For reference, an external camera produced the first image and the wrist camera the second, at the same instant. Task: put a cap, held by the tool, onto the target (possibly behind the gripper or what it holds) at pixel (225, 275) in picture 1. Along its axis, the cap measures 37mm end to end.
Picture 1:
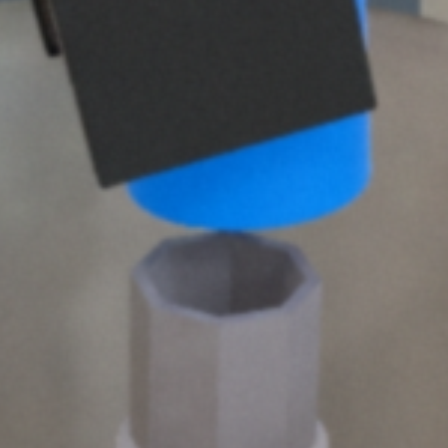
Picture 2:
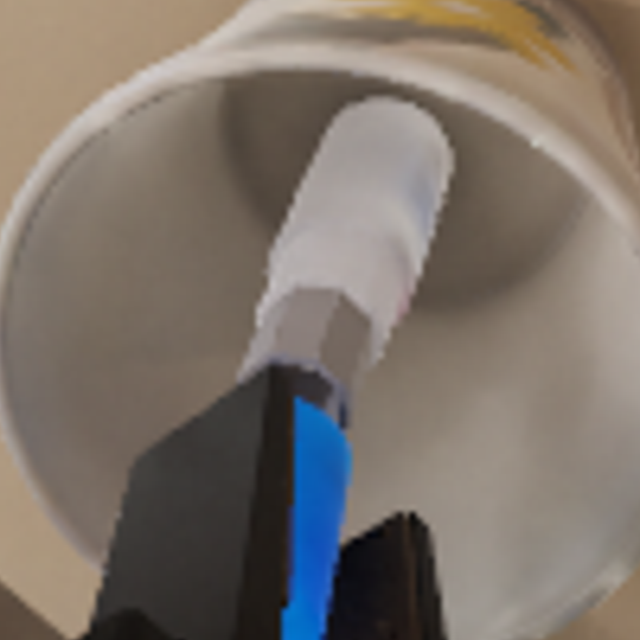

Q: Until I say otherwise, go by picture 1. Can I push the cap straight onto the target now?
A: Not yet. Tilt the cap's rear end 4.1° to the right and 2.9° toward the viewer, pivoting on its leading end. Shift the cap 2 mm to the left and 2 mm toward the viewer. Then slide it straight on.
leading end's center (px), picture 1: (248, 178)
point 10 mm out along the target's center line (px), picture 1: (227, 185)
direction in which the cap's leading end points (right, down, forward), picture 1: [0.04, 0.91, 0.42]
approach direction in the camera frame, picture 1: [-0.03, 0.89, 0.46]
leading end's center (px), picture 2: (274, 455)
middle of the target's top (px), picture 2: (293, 402)
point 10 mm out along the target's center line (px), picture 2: (277, 441)
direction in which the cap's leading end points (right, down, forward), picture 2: [0.18, -0.67, 0.72]
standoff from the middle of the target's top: 10 mm
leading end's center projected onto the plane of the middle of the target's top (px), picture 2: (288, 417)
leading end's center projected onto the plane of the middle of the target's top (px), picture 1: (246, 263)
